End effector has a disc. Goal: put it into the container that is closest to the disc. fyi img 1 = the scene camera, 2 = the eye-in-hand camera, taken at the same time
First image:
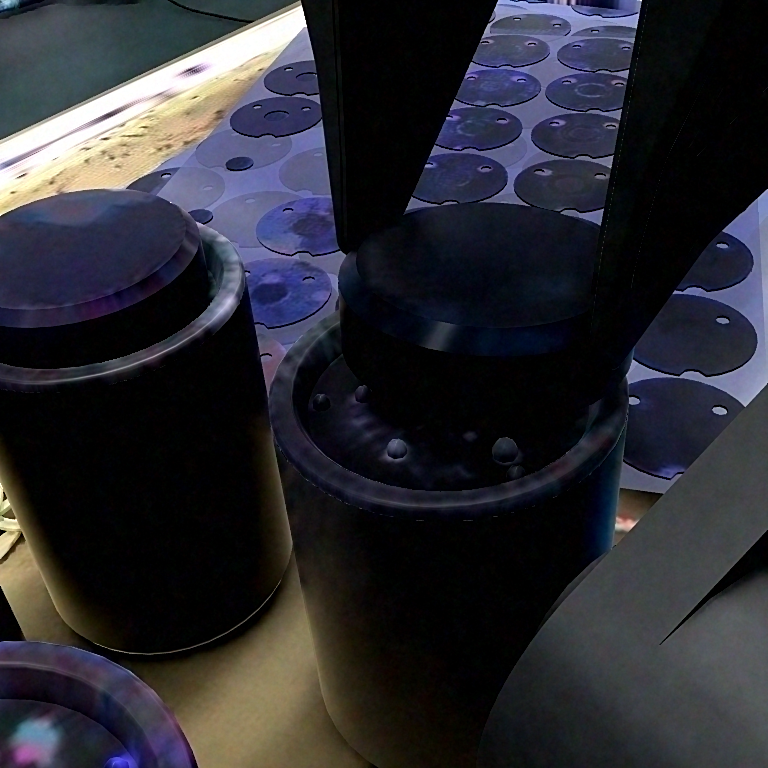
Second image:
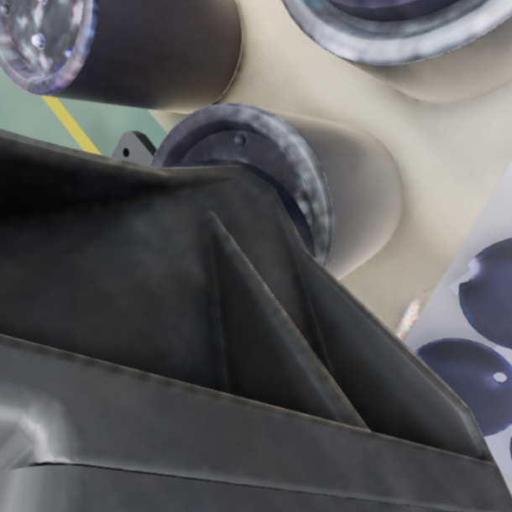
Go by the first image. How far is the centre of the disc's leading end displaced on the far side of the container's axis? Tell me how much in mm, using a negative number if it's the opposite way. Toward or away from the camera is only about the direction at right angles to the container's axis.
6.2
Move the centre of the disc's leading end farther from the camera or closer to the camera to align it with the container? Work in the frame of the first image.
Closer
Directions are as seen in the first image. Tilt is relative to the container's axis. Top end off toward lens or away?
away
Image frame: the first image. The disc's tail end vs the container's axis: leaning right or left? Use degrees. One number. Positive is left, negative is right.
-3
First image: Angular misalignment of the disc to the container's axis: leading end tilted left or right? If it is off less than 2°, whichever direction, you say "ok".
Left
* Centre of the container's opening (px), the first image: x=445, y=379
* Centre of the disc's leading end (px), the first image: x=485, y=337
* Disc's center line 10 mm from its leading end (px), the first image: x=487, y=293
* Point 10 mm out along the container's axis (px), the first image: x=444, y=339
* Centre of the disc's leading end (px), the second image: x=225, y=256
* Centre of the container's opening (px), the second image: x=222, y=223
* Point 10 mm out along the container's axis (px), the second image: x=203, y=228
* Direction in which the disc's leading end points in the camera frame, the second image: [0.48, -0.30, 0.82]
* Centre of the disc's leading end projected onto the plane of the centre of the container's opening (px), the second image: x=234, y=252
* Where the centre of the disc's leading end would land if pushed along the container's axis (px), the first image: x=485, y=359
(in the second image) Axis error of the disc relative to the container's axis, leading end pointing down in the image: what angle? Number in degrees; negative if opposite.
-5
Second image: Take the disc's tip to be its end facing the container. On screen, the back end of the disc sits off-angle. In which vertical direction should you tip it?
Up
